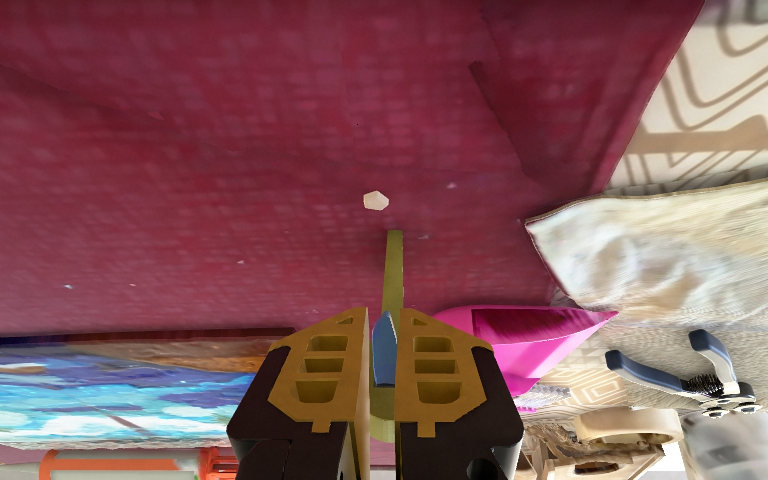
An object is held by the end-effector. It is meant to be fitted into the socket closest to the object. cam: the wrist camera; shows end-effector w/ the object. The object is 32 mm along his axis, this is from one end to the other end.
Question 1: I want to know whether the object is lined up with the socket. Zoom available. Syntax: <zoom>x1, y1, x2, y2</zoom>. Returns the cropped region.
<zoom>300, 300, 440, 440</zoom>
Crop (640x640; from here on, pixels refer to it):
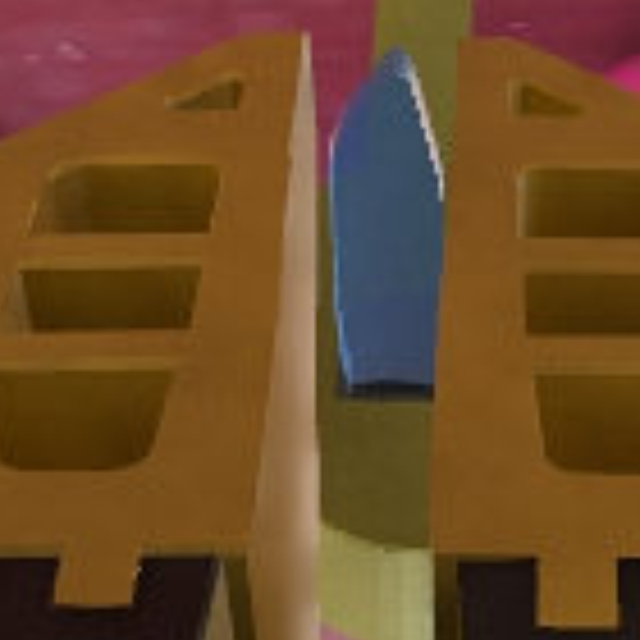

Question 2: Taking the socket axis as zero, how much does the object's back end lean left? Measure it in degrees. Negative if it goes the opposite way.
+2

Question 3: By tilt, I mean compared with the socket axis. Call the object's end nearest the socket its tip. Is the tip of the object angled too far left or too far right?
Too far right

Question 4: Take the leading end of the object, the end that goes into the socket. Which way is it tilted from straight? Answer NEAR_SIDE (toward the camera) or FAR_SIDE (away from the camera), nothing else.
NEAR_SIDE

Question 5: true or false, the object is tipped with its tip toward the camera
true

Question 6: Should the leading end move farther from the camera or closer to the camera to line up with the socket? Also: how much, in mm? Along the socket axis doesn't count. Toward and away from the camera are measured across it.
7.2 mm farther
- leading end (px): [395, 371]
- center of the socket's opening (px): [421, 346]
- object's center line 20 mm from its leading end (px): [388, 183]
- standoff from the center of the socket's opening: 17.2 mm
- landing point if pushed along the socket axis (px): [395, 430]
